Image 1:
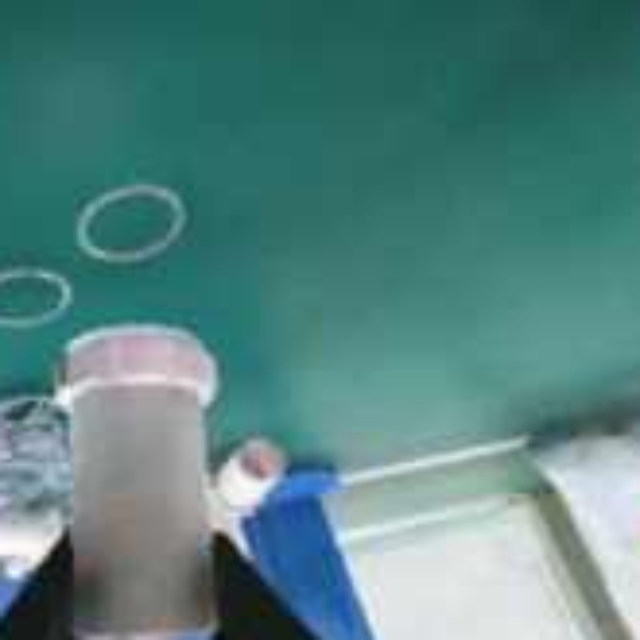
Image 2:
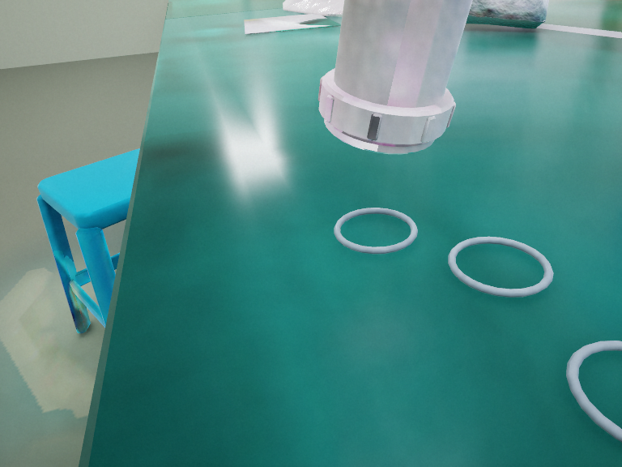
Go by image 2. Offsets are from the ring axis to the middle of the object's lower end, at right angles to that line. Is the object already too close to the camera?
Yes
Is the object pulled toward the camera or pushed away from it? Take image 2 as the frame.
pulled
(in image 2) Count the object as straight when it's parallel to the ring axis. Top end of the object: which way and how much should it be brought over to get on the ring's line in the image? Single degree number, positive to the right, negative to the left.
-11°
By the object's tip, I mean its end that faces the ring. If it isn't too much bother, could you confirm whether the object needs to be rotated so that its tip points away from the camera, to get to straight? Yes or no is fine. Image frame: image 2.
No
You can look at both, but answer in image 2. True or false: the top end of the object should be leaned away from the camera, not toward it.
True
